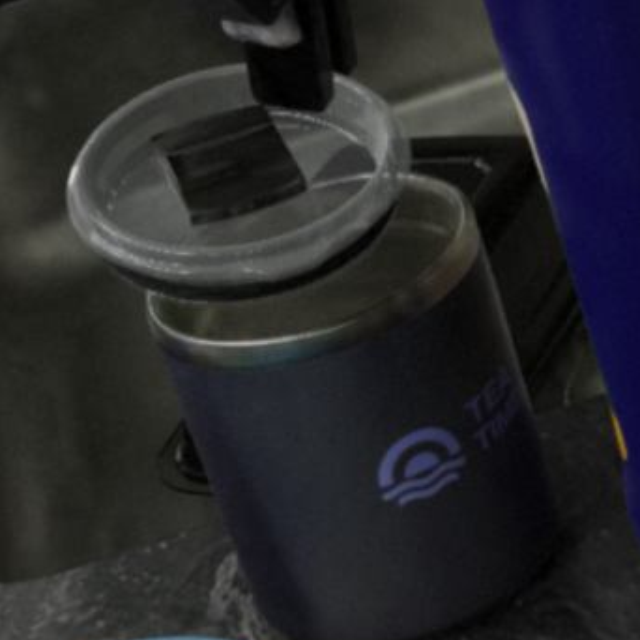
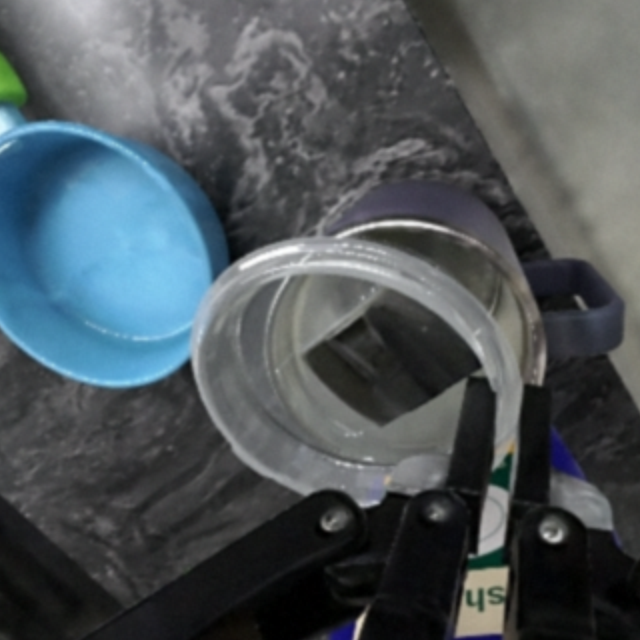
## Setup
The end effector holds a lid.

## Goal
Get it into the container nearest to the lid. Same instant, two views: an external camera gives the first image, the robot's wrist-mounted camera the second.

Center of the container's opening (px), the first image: (306, 253)
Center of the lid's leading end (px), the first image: (247, 214)
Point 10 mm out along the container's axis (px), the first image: (295, 220)
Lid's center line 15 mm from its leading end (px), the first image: (238, 167)
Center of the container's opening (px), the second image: (400, 363)
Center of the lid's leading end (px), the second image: (362, 364)
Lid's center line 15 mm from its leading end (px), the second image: (349, 398)
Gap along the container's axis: 17.5 mm
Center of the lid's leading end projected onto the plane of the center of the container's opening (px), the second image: (371, 340)
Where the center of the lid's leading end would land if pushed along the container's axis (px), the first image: (267, 272)

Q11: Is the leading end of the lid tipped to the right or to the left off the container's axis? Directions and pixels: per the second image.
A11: Right

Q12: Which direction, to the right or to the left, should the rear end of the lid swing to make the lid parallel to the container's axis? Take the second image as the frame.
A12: Right

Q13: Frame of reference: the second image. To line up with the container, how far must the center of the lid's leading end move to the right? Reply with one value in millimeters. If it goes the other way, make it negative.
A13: 10.7

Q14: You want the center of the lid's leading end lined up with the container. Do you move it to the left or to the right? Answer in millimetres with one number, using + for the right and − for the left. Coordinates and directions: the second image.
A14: 10.7

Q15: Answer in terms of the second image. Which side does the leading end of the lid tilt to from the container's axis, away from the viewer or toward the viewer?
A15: Toward

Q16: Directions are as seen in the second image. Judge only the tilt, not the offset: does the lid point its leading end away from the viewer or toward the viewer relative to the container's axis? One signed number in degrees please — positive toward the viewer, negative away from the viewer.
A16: 13

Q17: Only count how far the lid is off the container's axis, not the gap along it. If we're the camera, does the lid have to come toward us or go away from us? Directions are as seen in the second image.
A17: away from us

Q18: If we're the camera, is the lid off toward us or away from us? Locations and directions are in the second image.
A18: toward us
